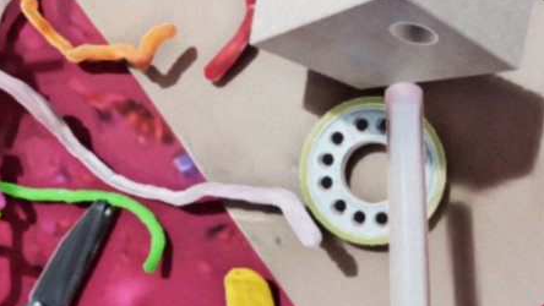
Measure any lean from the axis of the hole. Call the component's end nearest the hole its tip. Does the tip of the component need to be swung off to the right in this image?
Yes.

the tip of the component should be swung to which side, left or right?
right

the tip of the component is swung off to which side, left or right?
left

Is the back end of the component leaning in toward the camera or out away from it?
toward

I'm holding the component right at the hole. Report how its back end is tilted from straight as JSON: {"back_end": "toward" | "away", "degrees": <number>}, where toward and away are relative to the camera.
{"back_end": "toward", "degrees": 15.2}

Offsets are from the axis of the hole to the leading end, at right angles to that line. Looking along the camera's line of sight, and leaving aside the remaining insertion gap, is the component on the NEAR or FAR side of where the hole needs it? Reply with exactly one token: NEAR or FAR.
FAR

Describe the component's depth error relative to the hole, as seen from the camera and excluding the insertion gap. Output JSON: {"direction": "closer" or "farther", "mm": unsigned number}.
{"direction": "farther", "mm": 4}
